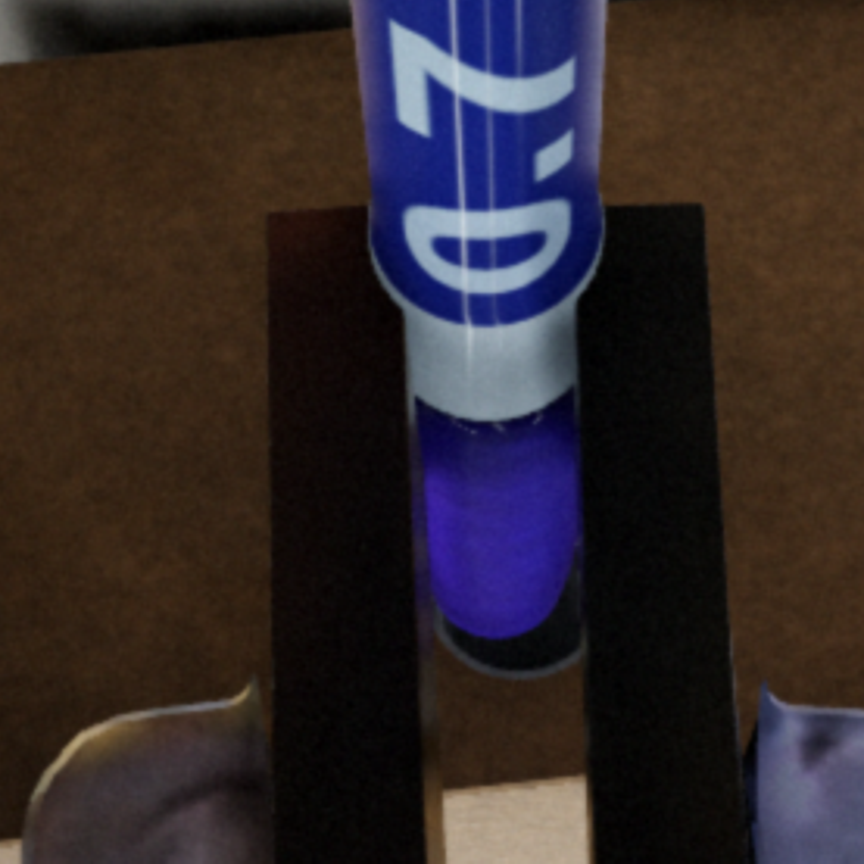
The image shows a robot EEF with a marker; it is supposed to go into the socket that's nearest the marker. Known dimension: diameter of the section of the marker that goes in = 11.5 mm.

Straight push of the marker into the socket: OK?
Not yet. Tilt the marker's rear end 5 degrees away from the viewer, pivoting on its leading end. Shift the marker 1.6 mm to the right and 5.9 mm away from the viewer. Then slide it straight in.

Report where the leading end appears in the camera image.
[497, 572]

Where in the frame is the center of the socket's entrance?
[519, 590]

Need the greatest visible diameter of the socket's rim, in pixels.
171 px

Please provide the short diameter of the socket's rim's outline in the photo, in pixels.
158 px

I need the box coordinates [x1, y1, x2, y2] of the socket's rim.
[434, 511, 604, 670]

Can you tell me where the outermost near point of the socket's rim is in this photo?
[524, 671]

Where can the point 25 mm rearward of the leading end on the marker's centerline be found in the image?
[492, 442]

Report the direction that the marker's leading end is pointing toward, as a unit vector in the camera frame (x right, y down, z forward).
[0.00, 0.45, 0.90]

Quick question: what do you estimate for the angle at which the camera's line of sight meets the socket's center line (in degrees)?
23 degrees

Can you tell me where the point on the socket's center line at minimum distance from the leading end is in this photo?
[515, 493]

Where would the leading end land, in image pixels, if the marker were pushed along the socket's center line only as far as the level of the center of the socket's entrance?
[502, 664]
